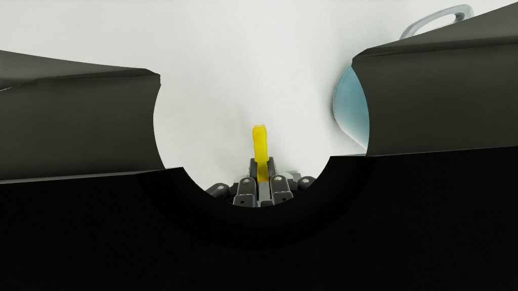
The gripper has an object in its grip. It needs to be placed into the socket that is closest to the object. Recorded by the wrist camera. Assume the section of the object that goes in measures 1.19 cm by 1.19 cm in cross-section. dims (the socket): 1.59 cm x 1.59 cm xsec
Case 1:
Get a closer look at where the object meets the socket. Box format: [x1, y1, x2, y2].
[190, 140, 310, 260]
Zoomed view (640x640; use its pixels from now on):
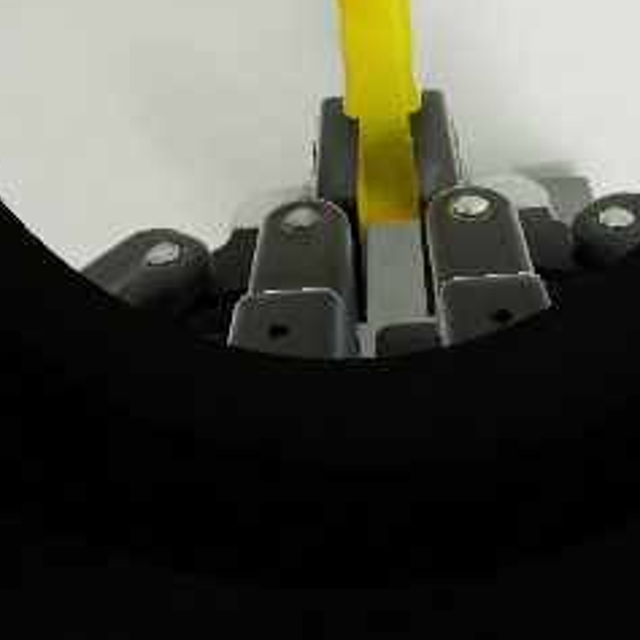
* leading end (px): [391, 210]
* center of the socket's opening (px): [416, 349]
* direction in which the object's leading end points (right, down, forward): [0.08, 0.91, 0.40]
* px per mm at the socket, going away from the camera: 3.5
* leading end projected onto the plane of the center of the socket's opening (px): [404, 363]

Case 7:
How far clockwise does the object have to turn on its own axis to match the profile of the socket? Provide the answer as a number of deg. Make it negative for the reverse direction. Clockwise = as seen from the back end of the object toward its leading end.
-1

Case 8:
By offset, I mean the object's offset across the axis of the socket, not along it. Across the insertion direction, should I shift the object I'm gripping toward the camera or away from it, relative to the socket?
I should shift it away from the camera.

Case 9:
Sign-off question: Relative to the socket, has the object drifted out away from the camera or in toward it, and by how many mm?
In toward the camera, 3.5 mm

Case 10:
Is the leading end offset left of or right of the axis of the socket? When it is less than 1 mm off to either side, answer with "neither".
left

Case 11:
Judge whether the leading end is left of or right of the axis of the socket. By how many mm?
left, 2.5 mm
